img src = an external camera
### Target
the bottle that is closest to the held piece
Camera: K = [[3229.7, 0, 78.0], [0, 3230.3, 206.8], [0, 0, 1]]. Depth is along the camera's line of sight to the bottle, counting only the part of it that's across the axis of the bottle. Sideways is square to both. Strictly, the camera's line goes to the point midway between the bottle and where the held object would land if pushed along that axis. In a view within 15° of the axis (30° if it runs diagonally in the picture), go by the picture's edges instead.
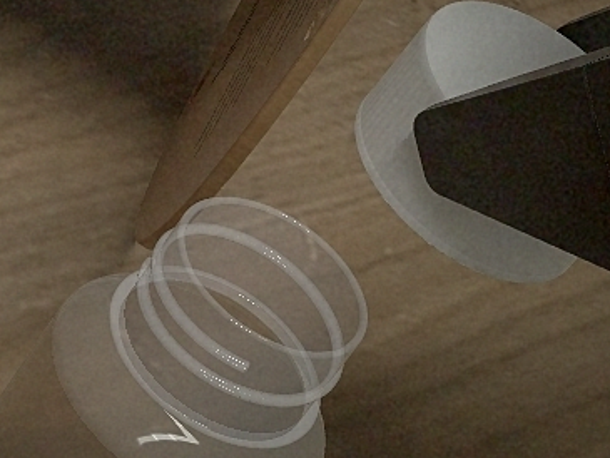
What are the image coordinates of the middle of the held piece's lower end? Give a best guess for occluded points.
[466, 182]

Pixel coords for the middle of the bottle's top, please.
[274, 274]

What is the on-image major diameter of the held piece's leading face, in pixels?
265

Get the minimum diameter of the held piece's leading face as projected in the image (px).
140

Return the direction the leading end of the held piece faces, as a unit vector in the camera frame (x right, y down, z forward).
[-0.47, 0.65, 0.60]

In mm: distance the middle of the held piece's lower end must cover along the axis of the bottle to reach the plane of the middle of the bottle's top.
24.5 mm

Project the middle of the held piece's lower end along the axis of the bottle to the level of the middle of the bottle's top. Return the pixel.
[376, 299]

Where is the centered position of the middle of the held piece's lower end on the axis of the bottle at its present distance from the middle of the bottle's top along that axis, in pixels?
[362, 154]

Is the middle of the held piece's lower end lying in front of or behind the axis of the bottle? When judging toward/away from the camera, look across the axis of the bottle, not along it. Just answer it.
Behind

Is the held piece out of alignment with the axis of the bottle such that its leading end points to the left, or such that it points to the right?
Left

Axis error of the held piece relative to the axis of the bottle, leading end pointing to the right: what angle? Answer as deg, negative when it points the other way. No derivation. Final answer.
-2.1

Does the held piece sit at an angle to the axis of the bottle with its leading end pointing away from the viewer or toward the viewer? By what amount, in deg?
1.5 deg away
